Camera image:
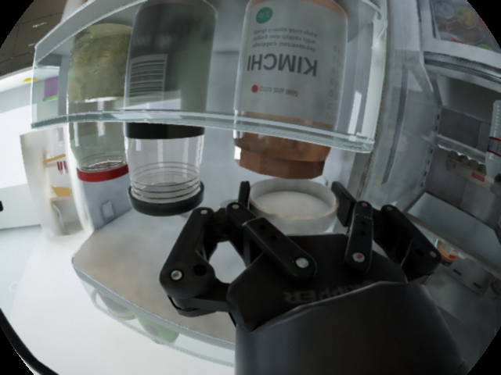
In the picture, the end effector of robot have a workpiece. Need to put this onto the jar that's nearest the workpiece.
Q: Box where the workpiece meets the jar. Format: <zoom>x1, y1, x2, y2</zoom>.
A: <zoom>230, 100, 420, 290</zoom>
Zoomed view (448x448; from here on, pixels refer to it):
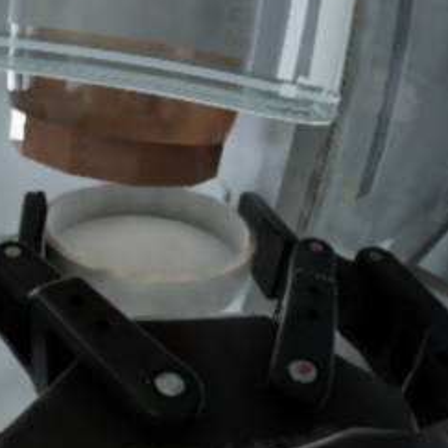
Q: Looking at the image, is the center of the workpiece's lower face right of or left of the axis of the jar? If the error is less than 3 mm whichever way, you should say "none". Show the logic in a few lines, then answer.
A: Leading end at (148, 220), jar at (114, 150)
Gap along the axis ≈ 21.5 mm
Pushed straight on, it lands at (160, 158)
Its miss has a component of 47.5 px right
Scale that way ≈ 3.12 px/mm
Offset = 47.5 / 3.12 = 15.2 mm
=> Right
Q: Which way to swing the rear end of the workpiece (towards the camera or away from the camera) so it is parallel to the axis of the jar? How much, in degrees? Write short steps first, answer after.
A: Leading end at (148, 220)
10 mm back along its center line: (146, 246)
If it were straight, that would be at (143, 246)
The difference has a component of 0.7 px away from the camera
At about 1.26 px/mm, that's 0.7 / 1.26 = 0.6 mm
Its rear end leans asin(0.6 / 10) = 3° that way, so its leading end points towards the camera
=> Towards, 3 degrees
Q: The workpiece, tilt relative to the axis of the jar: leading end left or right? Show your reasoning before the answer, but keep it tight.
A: Leading end at (148, 220)
10 mm back along its center line: (146, 246)
If it were straight, that would be at (143, 246)
The difference has a component of 2.9 px right
At about 2.89 px/mm, that's 2.9 / 2.89 = 1.0 mm
Its rear end leans asin(1.0 / 10) = 6° that way, so its leading end points left
=> Left
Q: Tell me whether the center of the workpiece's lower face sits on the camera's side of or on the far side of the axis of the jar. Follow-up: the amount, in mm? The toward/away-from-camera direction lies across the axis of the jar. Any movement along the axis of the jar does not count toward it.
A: Hard to tell from this view: somewhere between 7.0 mm to the camera's side and 3.0 mm to the far side. A closer look or another angle would help.
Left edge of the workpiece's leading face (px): (40, 210)
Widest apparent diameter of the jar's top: 207 px
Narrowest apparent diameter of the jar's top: 54 px
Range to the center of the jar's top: 15.0 cm
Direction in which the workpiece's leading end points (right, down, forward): [0.00, -0.91, -0.41]
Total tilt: 7 degrees
